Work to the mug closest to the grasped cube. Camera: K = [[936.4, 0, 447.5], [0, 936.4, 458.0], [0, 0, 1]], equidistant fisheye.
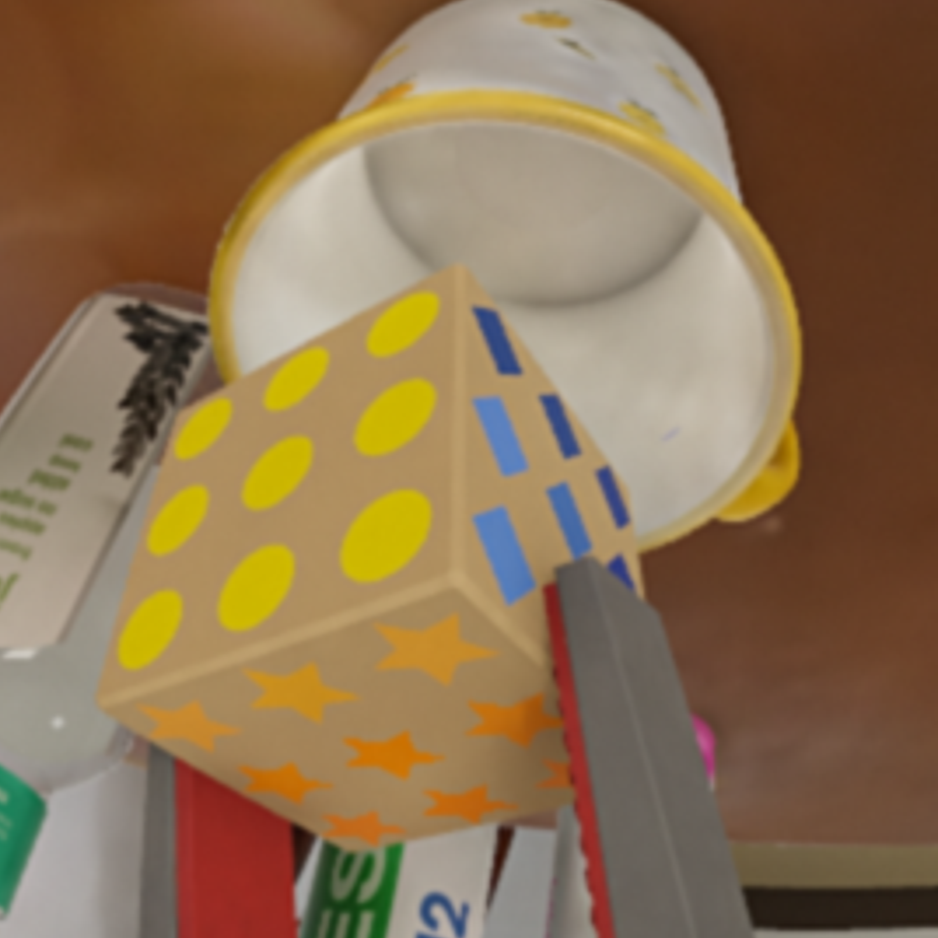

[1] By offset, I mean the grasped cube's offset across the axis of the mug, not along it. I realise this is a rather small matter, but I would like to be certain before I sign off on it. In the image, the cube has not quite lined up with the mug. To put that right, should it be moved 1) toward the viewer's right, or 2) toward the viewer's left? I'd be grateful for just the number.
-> 1
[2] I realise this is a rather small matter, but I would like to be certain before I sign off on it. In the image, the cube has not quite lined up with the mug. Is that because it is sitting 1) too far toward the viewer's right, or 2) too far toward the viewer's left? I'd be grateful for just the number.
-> 2
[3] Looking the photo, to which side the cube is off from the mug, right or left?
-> Left
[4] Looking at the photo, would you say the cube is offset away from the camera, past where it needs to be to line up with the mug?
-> Yes
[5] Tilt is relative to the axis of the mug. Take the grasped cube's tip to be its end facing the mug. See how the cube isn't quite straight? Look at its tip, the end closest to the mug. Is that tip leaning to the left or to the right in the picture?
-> Left
